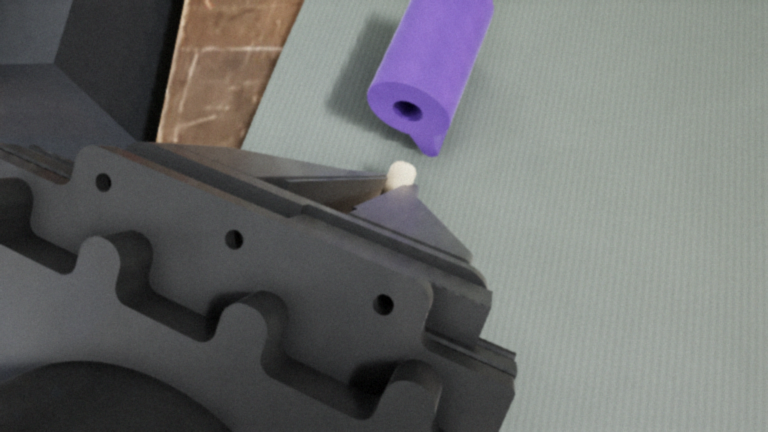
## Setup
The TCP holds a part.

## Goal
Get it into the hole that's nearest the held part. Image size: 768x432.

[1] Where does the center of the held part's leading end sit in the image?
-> [405, 165]

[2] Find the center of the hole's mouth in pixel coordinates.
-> [407, 111]

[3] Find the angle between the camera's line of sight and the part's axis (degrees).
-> 66.0°

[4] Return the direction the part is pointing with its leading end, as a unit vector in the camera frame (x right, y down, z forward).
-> [0.36, -0.88, 0.30]

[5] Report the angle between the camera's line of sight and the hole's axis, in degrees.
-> 59.1°

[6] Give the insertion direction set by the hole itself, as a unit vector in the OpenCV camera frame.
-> [0.36, -0.88, 0.31]

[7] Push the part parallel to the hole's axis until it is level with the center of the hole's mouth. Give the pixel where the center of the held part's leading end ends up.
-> [420, 130]

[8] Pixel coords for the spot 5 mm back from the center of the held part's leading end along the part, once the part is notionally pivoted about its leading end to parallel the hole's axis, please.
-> [400, 178]

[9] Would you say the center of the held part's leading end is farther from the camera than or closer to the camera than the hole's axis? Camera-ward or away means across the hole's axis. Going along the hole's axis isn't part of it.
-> farther

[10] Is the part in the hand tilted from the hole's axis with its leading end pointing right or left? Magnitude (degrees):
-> left, 0.5°
